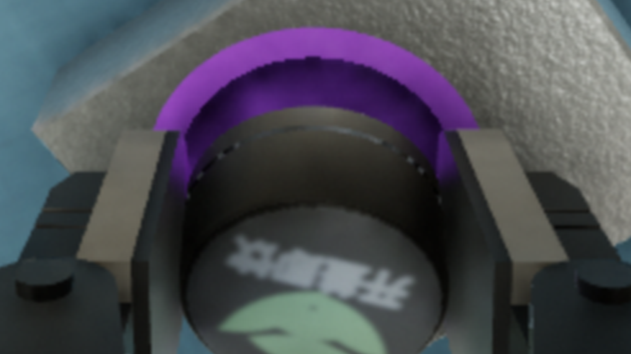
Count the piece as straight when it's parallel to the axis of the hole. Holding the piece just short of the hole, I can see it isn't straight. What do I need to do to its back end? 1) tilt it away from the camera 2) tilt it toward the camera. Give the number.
2
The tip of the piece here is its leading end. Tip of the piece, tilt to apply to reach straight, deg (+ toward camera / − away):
-9.6°
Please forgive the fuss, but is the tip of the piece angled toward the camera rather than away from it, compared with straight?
Yes
